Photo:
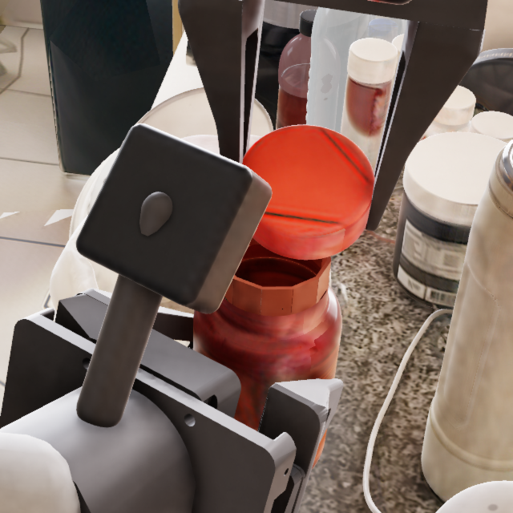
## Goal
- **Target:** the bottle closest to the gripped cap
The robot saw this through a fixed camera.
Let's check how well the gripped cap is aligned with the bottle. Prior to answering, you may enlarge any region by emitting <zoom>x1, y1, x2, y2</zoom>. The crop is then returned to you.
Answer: <zoom>100, 100, 390, 390</zoom>
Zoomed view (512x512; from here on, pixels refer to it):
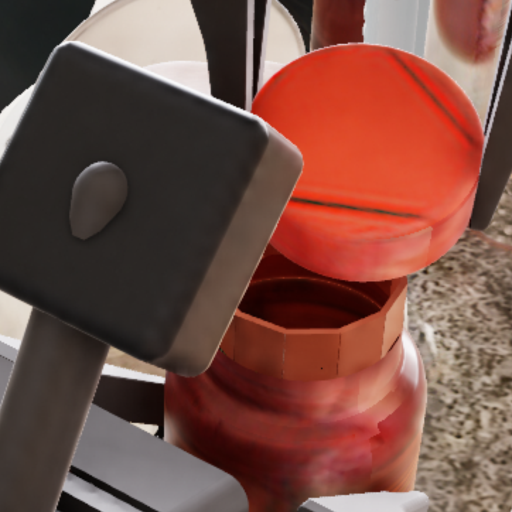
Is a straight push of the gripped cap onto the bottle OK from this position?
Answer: No. Swing the gripped cap's rear end 18° to the far side, pivoting on its bottom. Move the gripped cap 10 mm left and 11 mm to the near side. Then slide it straight on.
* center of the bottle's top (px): (305, 265)
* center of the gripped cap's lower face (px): (359, 183)
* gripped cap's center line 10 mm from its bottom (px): (362, 155)
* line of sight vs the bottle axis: 49°
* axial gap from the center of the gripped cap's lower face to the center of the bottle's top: 13 mm
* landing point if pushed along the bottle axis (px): (355, 235)
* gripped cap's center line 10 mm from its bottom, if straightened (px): (363, 143)
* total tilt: 18°
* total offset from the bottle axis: 14 mm
